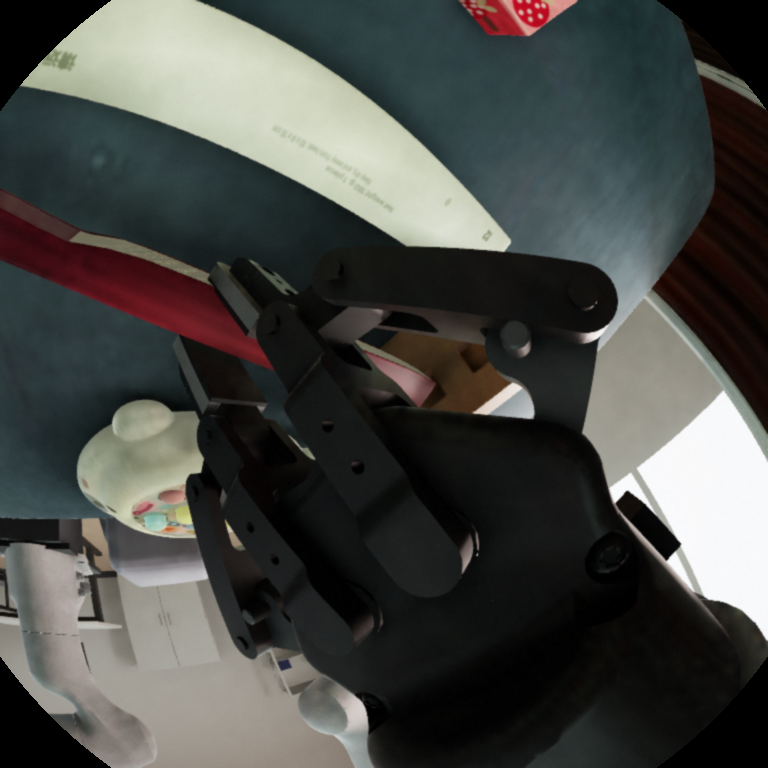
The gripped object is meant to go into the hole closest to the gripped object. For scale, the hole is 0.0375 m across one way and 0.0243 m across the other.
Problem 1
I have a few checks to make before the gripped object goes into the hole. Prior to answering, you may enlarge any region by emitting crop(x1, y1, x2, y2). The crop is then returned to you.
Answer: crop(360, 350, 470, 460)
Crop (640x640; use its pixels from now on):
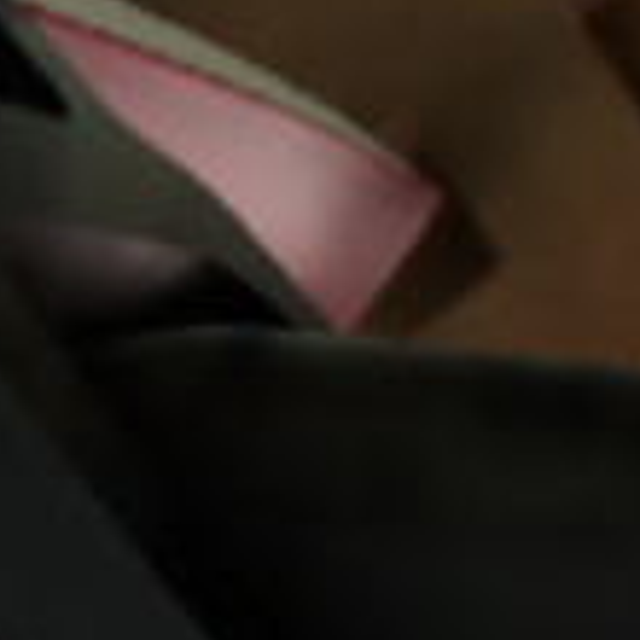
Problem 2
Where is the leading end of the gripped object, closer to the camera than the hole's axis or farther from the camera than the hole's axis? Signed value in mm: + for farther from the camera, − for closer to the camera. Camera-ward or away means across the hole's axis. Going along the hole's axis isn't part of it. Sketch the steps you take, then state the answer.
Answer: Leading end at [307, 267], hole at [332, 280]
Gap along the axis ≈ 10.3 mm
Pushed straight in, it lands at [350, 286]
Its miss has a component of 19.4 px closer to the camera
Scale that way ≈ 7.13 px/mm
Offset = 19.4 / 7.13 = 2.7 mm
Answer: -2.7
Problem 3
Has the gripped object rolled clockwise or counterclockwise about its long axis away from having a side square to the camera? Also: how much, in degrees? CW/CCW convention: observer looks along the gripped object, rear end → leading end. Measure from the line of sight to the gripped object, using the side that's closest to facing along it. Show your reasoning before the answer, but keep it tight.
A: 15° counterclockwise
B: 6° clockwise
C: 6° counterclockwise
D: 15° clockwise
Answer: Across its leading end, its midline runs from [225, 379] to [390, 152]
Square to the camera, that would run from [251, 397] to [363, 136]
So it's rolled about 15° clockwise
Answer: D
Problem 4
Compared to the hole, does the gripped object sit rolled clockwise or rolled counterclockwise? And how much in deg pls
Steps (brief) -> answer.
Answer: Across its leading end, its midline runs from [225, 379] to [390, 152]
Matched to the hole, that would run from [202, 349] to [416, 180]
So it's rolled about 18° counterclockwise
Answer: counterclockwise, 18°
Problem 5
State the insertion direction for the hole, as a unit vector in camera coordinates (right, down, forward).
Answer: [0.57, 0.25, 0.78]
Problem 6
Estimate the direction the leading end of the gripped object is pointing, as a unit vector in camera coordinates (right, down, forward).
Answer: [0.55, 0.23, 0.80]
